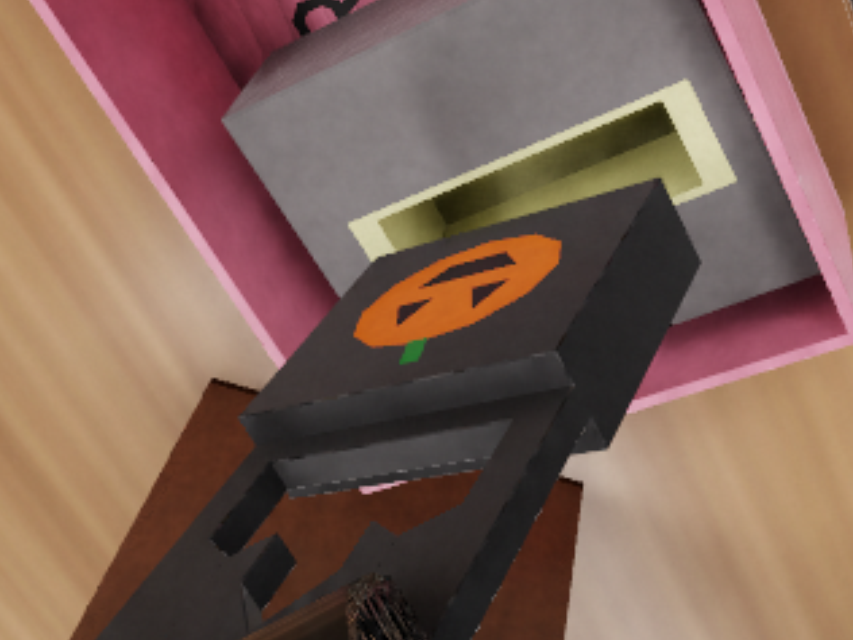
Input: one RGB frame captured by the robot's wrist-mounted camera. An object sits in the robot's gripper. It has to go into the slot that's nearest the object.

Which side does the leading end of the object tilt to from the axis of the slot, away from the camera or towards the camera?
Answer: towards
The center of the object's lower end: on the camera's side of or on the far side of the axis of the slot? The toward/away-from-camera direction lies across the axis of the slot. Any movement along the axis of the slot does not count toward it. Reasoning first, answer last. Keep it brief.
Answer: Leading end at (529, 259), slot at (535, 203)
Gap along the axis ≈ 30.4 mm
Pushed straight in, it lands at (546, 184)
Its miss has a component of 21.0 px towards the camera
Scale that way ≈ 4.26 px/mm
Offset = 21.0 / 4.26 = 4.9 mm
Answer: camera's side
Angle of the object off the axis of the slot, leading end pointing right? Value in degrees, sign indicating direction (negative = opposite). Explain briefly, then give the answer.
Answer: Leading end at (529, 259)
50 mm back along its center line: (414, 425)
If it were straight, that would be at (492, 425)
The difference has a component of 76.3 px left
At about 6.42 px/mm, that's 76.3 / 6.42 = 11.9 mm
Its rear end leans asin(11.9 / 50) = 14° that way, so its leading end points right
Answer: 14
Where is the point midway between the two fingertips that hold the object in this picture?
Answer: (369, 637)
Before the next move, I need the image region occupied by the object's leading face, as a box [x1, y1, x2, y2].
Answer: [375, 175, 702, 330]
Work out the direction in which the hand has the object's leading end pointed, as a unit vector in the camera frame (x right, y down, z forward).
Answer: [0.39, -0.53, 0.76]
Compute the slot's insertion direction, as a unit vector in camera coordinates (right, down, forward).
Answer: [0.14, -0.52, 0.84]
